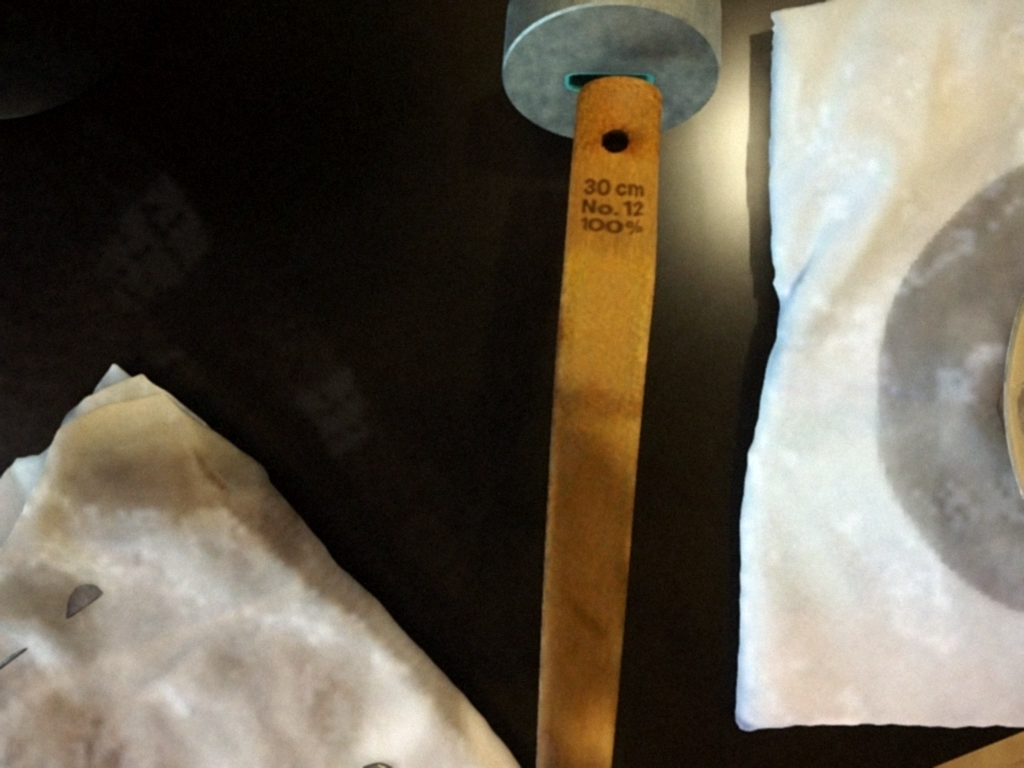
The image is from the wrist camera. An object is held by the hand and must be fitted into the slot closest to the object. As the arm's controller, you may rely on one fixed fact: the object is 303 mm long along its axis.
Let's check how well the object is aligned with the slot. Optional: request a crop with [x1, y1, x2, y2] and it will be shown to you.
[410, 0, 900, 490]
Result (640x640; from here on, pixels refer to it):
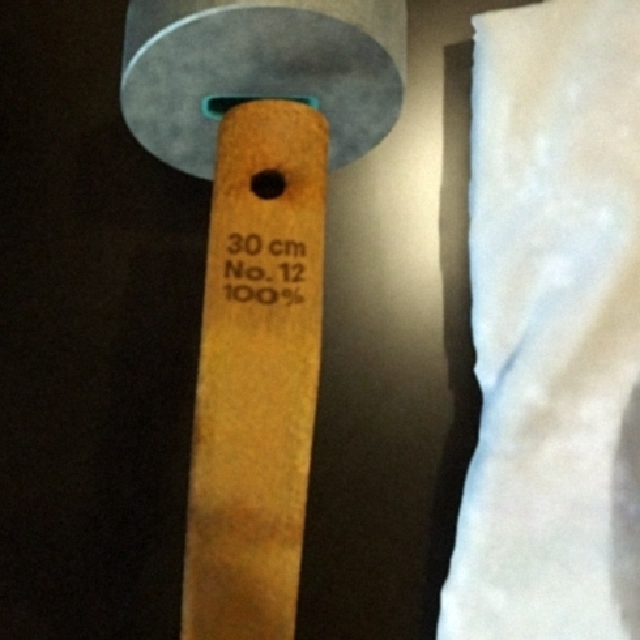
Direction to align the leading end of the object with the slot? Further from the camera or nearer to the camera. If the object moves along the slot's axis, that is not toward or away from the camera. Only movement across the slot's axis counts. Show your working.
Leading end at [273, 110], slot at [259, 108]
Gap along the axis ≈ 8.8 mm
Pushed straight in, it lands at [275, 73]
Its miss has a component of 35.4 px nearer to the camera
Scale that way ≈ 3.09 px/mm
Offset = 35.4 / 3.09 = 11.5 mm
So: Further
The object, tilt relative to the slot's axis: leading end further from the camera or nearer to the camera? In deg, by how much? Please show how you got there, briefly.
If it were straight, the object would be seen about 54° from end-on
It's seen about 49° from end-on
Its rear end leans 54 - 49 = 5° nearer to the camera, so its leading end points further from the camera
So: Further, 5°
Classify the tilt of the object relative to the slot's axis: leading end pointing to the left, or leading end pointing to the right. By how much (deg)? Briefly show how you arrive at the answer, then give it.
Leading end at [273, 110]
50 mm back along its center line: [260, 328]
If it were straight, that would be at [263, 339]
The difference has a component of 3.9 px to the left
At about 5.3 px/mm, that's 3.9 / 5.3 = 0.7 mm
Its rear end leans asin(0.7 / 50) = 1° that way, so its leading end points to the right
So: Right, 1°
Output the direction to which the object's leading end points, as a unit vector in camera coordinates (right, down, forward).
[0.10, -0.95, 0.30]
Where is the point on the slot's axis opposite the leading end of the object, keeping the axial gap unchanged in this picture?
[257, 144]
